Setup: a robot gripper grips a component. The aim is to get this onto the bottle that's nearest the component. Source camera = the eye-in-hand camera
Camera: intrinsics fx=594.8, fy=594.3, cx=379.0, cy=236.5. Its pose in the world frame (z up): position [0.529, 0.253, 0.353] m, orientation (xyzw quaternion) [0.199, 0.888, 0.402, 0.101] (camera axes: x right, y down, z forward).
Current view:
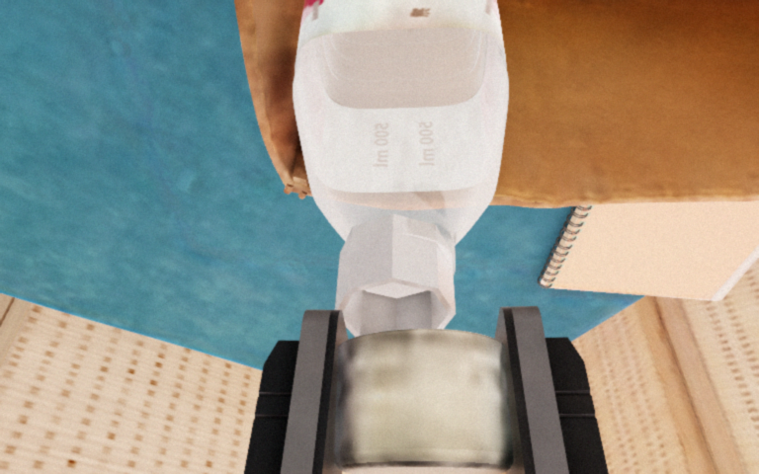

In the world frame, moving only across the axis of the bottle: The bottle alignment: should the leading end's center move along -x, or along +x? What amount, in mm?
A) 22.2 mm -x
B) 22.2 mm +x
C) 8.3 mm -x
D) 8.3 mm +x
D

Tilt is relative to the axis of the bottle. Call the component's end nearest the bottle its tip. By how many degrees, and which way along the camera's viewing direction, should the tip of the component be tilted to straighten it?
16° away from the camera

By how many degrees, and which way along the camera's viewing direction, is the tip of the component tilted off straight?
16° toward the camera

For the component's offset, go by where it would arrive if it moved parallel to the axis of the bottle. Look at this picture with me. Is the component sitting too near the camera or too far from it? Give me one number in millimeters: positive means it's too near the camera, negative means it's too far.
+9.1 mm

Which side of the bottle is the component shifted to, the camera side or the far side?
The camera side, 9.1 mm.

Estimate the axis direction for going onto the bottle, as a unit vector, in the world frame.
[0.00, 0.00, -1.00]

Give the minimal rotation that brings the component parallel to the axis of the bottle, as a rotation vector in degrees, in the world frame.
[15, -6, 0]
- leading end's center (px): (420, 352)
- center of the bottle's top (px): (394, 314)
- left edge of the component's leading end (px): (336, 352)
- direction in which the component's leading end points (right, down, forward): [0.01, -0.90, 0.43]
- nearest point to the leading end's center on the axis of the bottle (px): (394, 375)
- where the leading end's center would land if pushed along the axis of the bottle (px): (418, 289)
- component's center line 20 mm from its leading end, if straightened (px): (423, 456)
